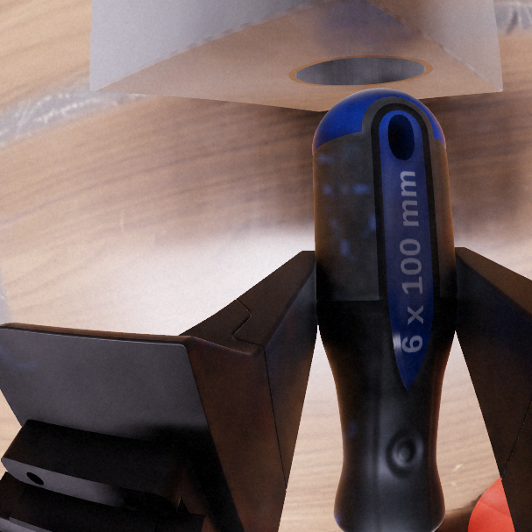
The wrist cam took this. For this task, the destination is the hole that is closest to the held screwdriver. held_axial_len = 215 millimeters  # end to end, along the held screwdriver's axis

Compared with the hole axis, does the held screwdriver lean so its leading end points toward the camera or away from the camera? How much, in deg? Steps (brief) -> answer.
If it were straight, the held screwdriver would be seen about 81° from end-on
It's seen about 63° from end-on
Its rear end leans 81 - 63 = 18° toward the camera, so its leading end points away from the camera
=> 18° away
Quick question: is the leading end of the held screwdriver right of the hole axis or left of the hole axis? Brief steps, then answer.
Leading end at (375, 99), hole at (360, 73)
Gap along the axis ≈ 7.3 mm
Pushed straight in, it lands at (373, 72)
Its miss has a component of 12.9 px right
Scale that way ≈ 3.75 px/mm
Offset = 12.9 / 3.75 = 3.4 mm
=> right
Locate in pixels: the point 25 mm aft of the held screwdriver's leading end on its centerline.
(381, 189)
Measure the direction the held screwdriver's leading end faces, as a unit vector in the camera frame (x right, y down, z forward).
[-0.02, -0.98, 0.18]
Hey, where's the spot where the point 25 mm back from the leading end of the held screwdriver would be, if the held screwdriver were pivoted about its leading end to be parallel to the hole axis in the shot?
(380, 192)
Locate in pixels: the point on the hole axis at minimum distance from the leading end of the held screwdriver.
(362, 99)
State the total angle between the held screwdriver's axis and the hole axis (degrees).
18
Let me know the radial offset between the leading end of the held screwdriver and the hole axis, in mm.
3.5
